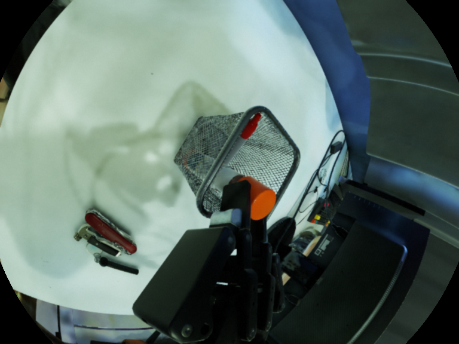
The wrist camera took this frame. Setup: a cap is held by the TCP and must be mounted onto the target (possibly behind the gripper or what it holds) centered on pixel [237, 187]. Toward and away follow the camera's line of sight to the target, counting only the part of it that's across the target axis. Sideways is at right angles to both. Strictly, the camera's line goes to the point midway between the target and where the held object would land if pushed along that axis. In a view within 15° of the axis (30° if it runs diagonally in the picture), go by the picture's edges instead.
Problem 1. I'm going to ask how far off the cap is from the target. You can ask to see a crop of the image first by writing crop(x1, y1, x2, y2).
crop(200, 150, 300, 250)
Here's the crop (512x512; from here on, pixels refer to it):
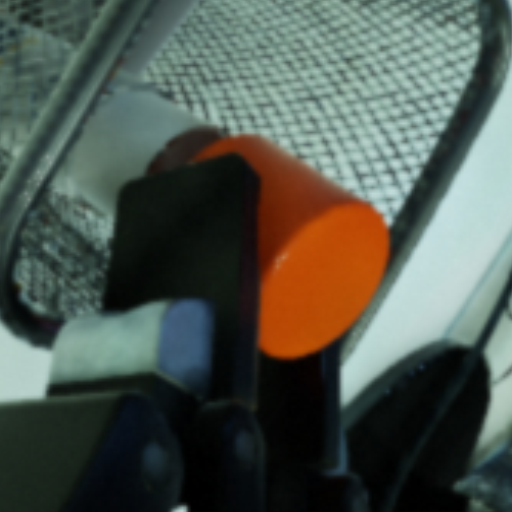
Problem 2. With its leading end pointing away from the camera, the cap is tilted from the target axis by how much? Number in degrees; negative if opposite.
1
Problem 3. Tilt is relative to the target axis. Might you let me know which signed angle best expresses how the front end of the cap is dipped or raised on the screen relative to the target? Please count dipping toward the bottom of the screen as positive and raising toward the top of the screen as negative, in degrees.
-4°
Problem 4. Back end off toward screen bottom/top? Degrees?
Toward screen bottom, 4°
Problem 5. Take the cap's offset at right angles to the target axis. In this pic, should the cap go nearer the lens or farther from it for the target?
Nearer
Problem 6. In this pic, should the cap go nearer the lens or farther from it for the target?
Nearer
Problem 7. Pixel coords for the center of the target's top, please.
[192, 191]
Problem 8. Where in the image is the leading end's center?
[225, 208]
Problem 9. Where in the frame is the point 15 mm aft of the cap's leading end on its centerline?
[283, 252]
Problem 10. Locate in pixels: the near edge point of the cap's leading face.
[175, 177]
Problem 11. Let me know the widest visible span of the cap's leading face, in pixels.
164
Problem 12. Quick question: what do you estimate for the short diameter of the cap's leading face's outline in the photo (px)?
110
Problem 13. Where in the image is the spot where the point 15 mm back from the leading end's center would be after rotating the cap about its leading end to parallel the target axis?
[288, 246]
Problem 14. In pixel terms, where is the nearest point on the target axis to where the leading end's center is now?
[219, 207]
